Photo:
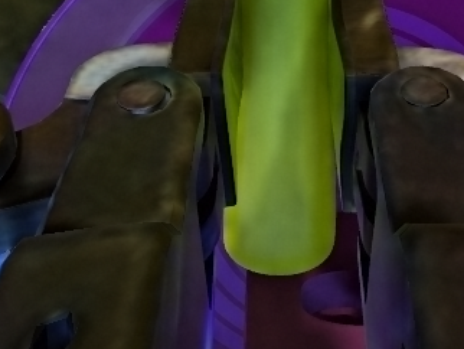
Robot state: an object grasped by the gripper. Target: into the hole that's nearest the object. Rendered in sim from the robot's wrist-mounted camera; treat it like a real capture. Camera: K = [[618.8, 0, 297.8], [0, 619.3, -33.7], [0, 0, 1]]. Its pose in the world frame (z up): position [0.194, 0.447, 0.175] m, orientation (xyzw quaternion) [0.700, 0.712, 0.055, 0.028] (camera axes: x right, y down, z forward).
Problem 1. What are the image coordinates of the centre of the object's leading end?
(279, 268)

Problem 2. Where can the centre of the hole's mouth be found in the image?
(358, 296)

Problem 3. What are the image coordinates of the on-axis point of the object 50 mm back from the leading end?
(283, 88)

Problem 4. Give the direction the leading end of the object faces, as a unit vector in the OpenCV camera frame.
[-0.03, 0.88, 0.48]

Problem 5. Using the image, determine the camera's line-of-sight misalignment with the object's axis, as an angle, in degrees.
35°

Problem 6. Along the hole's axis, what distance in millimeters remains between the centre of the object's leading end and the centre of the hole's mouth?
4.3 mm

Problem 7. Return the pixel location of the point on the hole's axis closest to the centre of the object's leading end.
(360, 288)

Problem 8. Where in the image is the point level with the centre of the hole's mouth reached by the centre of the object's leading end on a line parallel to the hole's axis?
(278, 277)

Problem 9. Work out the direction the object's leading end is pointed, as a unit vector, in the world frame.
[0.93, 0.00, -0.38]

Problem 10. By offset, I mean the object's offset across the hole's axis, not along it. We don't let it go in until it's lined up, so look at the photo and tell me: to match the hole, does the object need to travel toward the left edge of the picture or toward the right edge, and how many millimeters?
Toward the right edge, 17.9 mm

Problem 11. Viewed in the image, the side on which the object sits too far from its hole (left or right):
Left

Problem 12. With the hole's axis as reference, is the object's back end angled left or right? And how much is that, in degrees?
left, 2°

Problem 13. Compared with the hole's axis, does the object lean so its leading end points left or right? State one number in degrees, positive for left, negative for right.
-2

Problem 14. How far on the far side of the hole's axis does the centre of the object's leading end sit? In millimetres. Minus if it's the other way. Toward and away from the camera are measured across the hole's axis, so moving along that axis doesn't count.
1.0

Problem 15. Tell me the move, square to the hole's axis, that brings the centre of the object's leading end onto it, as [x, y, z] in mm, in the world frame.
[2.2, 17.4, 3.5]

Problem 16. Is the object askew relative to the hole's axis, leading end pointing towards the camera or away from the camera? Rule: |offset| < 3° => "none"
towards

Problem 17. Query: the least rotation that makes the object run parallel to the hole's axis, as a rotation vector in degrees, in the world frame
[0, 11, 0]
